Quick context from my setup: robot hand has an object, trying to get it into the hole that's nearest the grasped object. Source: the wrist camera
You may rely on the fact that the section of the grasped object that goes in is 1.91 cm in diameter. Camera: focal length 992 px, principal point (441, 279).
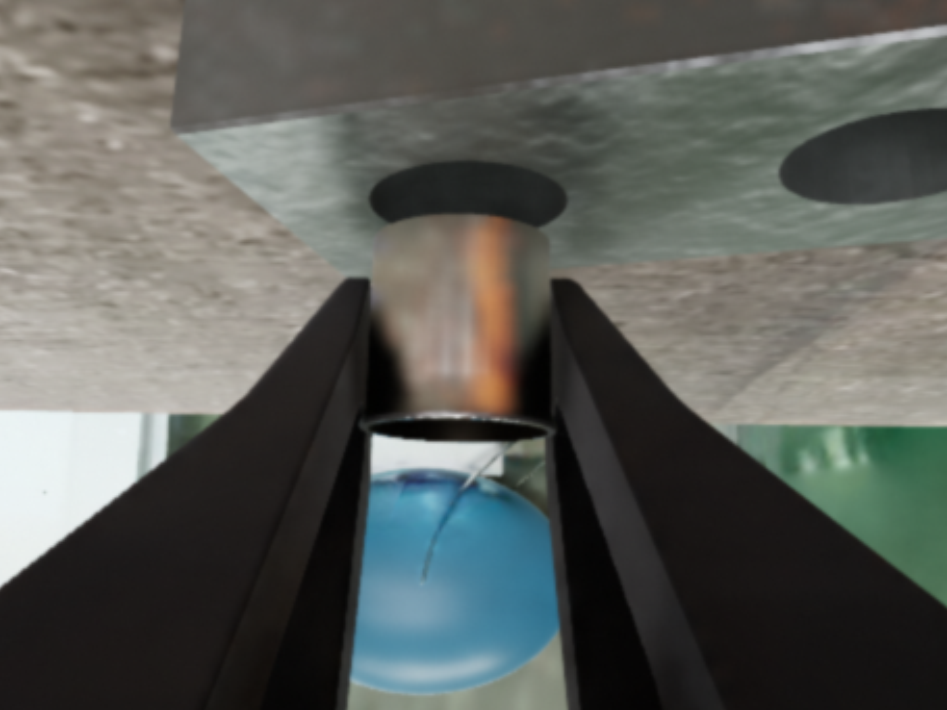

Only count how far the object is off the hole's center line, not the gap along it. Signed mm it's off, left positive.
1 mm

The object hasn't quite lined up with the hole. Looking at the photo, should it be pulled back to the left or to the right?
It should be pulled back to the right.

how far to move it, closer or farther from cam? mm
closer, 3 mm

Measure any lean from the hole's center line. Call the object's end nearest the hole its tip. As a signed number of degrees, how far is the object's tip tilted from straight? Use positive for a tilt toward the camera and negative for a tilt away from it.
+3°

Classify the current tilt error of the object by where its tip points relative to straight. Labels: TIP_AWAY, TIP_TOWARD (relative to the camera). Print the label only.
TIP_TOWARD

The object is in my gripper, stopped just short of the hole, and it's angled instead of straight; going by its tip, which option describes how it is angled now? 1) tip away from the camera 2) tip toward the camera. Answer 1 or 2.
2
